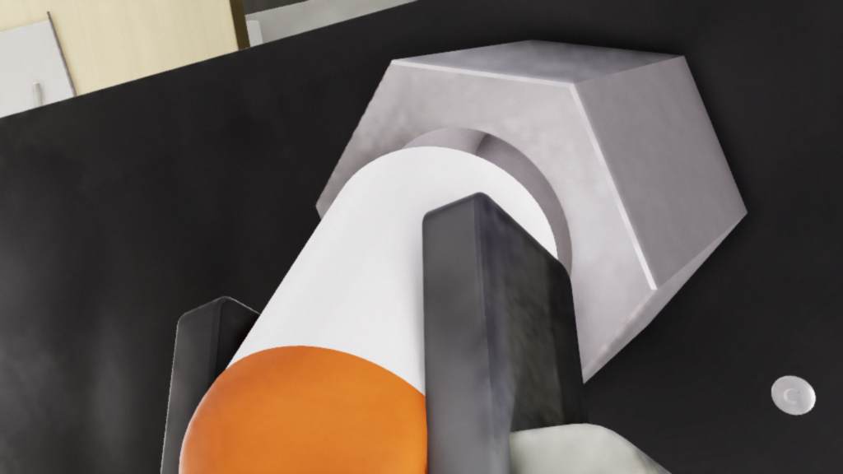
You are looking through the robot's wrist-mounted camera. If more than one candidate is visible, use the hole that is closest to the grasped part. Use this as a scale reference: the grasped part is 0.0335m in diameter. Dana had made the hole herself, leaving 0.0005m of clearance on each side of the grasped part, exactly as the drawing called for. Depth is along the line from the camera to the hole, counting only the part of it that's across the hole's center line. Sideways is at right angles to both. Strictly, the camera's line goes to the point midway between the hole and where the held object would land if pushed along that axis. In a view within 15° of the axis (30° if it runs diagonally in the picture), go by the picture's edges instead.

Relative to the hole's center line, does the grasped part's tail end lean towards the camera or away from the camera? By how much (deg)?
towards, 10 degrees
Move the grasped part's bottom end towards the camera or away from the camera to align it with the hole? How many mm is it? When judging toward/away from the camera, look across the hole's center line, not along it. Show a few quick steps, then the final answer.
Leading end at (441, 253), hole at (464, 243)
Gap along the axis ≈ 6.6 mm
Pushed straight in, it lands at (465, 242)
Its miss has a component of 0.8 px towards the camera
Scale that way ≈ 5.52 px/mm
Offset = 0.8 / 5.52 = 0.1 mm
Final answer: away, 0.1 mm
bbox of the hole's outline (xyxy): [371, 128, 571, 353]
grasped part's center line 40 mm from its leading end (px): (347, 436)
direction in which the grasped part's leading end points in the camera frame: [0.26, -0.46, 0.85]
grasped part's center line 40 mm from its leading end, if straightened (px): (240, 350)
